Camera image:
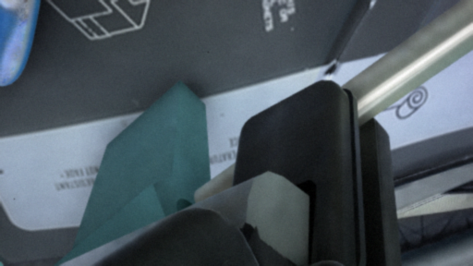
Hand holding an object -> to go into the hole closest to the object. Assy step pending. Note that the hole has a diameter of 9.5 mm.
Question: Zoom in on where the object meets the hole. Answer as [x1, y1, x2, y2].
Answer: [150, 166, 250, 266]
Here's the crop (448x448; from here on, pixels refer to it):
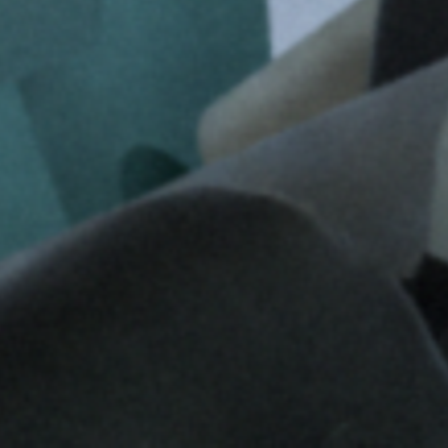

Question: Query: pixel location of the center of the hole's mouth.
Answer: (192, 231)

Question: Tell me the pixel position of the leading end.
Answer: (245, 187)

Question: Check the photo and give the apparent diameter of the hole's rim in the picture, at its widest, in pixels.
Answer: 210 px

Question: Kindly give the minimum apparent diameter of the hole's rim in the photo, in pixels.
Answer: 86 px

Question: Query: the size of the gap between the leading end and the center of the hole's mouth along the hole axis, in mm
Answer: 3.2 mm

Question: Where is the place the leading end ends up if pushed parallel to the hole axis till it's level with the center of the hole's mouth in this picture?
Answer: (194, 228)

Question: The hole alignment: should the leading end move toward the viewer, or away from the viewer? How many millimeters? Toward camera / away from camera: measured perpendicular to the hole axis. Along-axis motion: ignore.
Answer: toward, 0.4 mm

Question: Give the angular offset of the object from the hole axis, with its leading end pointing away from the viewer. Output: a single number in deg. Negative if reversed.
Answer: 4

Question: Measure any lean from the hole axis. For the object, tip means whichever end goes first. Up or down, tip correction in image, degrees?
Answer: Down 3°

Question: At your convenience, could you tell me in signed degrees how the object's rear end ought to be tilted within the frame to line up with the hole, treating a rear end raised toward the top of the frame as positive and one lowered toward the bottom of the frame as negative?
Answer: +3°
